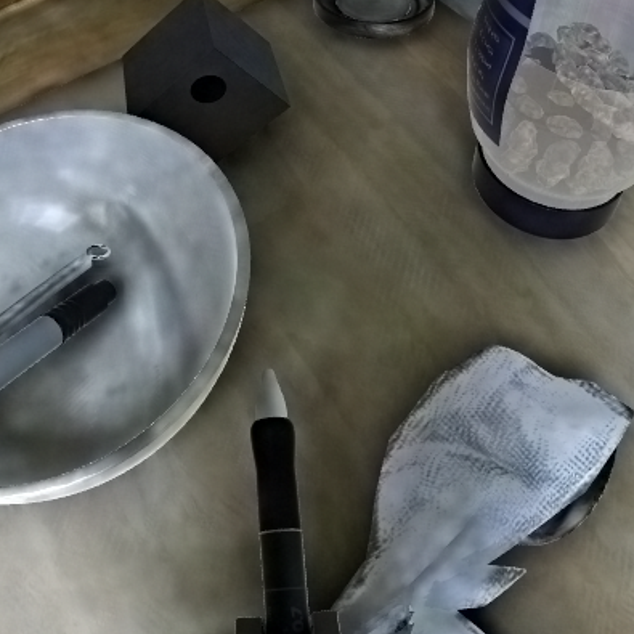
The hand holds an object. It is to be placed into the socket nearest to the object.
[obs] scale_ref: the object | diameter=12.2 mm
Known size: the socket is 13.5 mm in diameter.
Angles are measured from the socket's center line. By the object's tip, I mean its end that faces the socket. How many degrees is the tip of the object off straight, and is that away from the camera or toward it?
7.7°, toward the camera
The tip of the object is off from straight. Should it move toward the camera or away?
away
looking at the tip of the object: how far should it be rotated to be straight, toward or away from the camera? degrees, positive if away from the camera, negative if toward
+7.7°
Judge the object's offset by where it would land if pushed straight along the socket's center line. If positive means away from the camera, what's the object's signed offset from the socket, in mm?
+2 mm
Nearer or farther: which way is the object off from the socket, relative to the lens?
Farther
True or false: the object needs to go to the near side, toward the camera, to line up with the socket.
True
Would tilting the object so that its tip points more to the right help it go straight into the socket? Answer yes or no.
no
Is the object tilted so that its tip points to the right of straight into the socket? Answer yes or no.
yes
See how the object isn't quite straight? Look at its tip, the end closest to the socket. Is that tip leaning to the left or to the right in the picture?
Right
